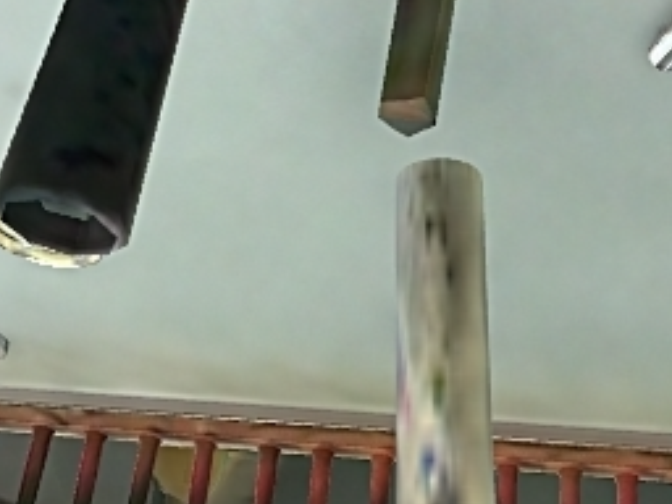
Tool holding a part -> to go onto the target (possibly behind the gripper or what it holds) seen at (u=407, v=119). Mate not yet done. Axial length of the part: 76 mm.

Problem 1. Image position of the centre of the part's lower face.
[438, 182]

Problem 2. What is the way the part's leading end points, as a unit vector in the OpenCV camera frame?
[0.00, -0.95, 0.33]

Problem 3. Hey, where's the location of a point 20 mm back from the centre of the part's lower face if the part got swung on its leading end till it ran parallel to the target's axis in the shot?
[425, 310]

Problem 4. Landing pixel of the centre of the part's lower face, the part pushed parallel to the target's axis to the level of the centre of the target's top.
[443, 142]

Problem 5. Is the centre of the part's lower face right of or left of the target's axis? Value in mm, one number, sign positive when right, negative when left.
+5.4

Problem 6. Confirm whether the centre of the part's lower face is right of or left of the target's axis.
Right

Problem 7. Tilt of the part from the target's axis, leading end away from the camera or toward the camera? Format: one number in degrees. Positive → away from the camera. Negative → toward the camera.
-1

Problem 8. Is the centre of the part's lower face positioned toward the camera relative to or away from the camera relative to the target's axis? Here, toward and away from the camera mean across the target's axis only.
Away

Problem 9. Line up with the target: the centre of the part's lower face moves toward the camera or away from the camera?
Toward

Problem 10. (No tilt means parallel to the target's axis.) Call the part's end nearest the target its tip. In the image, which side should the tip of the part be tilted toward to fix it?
Right
